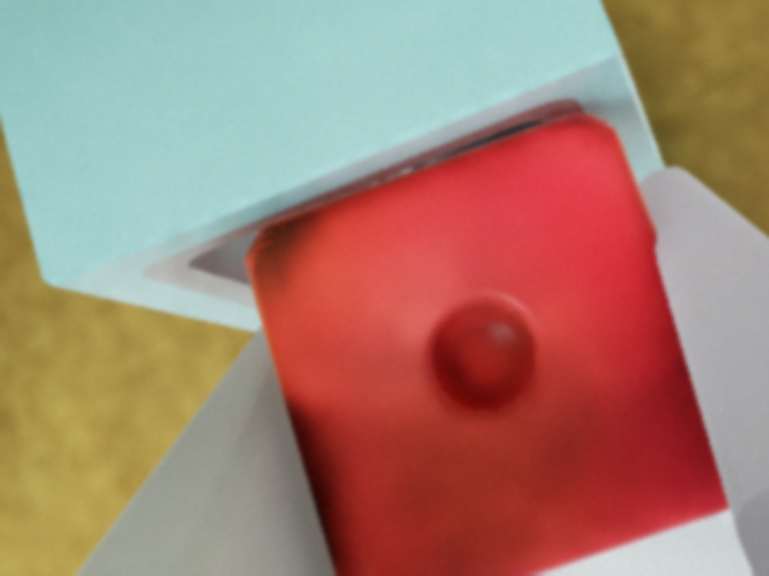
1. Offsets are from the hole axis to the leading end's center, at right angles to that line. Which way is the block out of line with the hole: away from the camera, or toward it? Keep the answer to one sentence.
It is out of line toward the camera.

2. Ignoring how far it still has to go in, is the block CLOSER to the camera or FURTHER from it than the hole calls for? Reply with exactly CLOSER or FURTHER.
CLOSER

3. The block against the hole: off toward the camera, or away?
toward the camera

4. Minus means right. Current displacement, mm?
-4.2 mm
